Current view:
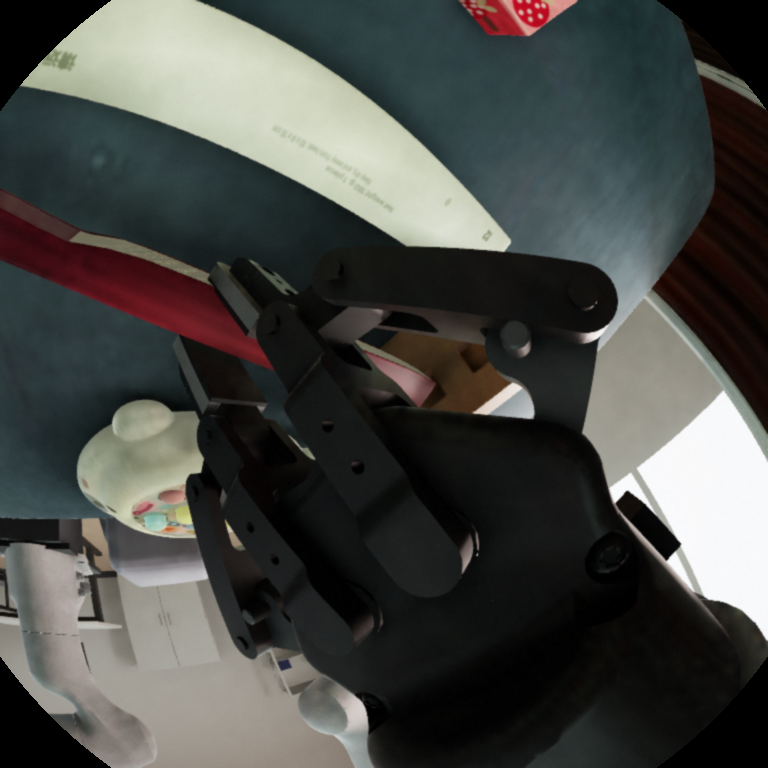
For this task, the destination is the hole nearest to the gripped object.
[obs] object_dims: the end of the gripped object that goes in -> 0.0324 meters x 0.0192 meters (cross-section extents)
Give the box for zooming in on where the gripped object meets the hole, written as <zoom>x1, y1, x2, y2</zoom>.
<zoom>360, 330, 490, 460</zoom>
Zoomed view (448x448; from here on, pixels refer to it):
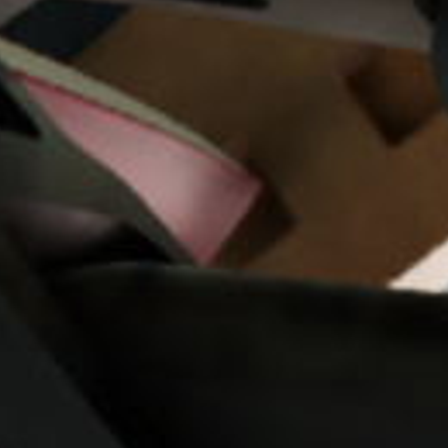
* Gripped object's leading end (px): (182, 227)
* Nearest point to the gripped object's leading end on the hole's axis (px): (171, 223)
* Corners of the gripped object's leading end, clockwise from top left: (198, 133), (265, 185), (165, 323), (103, 265)
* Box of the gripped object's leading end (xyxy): [103, 133, 265, 323]
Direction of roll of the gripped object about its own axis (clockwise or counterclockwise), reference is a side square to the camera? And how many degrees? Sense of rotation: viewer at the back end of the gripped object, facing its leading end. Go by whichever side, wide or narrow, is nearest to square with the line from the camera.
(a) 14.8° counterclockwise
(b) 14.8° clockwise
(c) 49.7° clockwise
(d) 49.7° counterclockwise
b
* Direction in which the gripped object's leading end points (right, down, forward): [0.55, 0.23, 0.80]
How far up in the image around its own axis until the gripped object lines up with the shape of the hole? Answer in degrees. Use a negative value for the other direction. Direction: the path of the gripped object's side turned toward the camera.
-17.7
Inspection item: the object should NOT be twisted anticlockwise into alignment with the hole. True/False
True
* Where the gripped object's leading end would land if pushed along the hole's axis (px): (207, 238)
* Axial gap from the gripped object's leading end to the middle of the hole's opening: 10.3 mm
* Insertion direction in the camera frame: [0.57, 0.25, 0.78]
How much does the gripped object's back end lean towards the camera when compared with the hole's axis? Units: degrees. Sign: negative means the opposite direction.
1.7
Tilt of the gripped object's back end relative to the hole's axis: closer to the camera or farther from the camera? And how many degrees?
Closer, 1.7°
